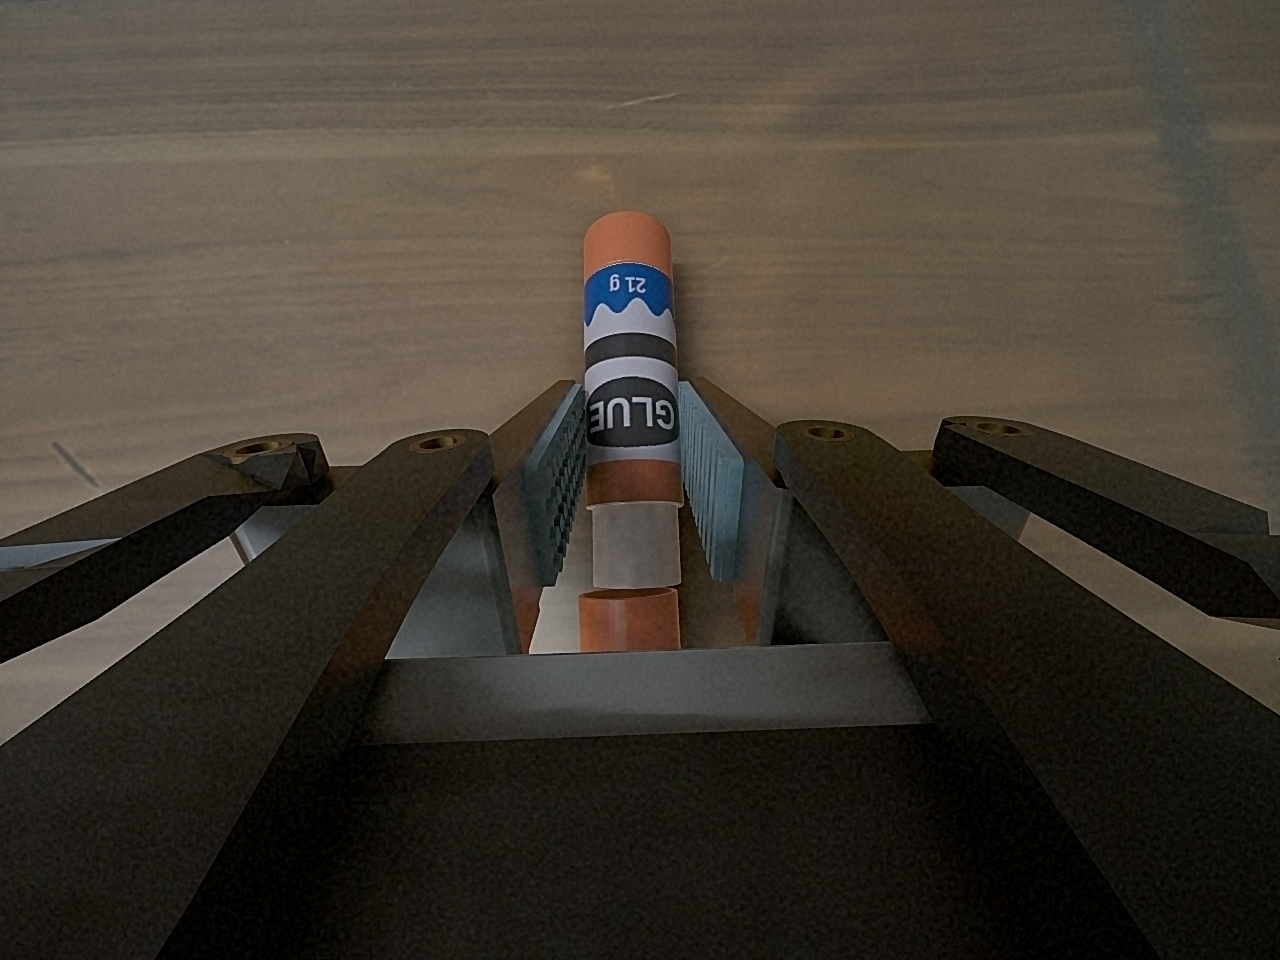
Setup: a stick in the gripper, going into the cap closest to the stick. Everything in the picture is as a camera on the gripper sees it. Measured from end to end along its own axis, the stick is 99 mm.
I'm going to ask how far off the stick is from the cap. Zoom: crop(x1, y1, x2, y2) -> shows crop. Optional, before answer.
crop(440, 240, 870, 670)
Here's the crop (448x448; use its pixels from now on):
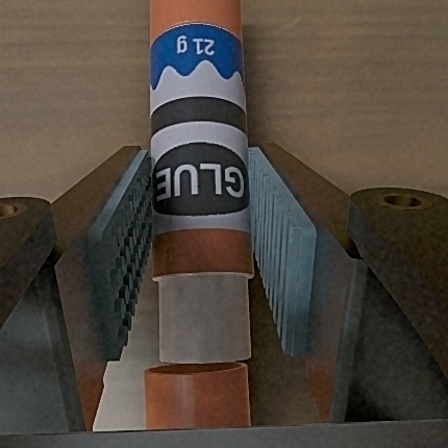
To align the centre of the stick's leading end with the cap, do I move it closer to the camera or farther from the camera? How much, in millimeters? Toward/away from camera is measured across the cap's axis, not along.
Unclear from this view: probably between 1.0 mm closer and 10.0 mm farther. I'd look again from closer, or from another side.
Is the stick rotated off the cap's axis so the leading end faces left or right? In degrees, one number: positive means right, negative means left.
-1
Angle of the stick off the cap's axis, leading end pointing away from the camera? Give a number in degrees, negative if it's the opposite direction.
+1
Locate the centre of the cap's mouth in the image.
(195, 367)
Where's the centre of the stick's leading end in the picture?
(205, 357)
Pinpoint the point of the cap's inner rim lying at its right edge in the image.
(241, 364)
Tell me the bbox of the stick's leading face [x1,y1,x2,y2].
[160, 353, 250, 363]
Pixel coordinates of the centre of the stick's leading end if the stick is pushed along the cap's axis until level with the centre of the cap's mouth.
(206, 367)
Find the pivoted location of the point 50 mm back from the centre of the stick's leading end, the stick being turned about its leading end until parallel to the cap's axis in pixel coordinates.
(195, 168)
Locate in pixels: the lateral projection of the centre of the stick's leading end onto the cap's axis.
(195, 358)
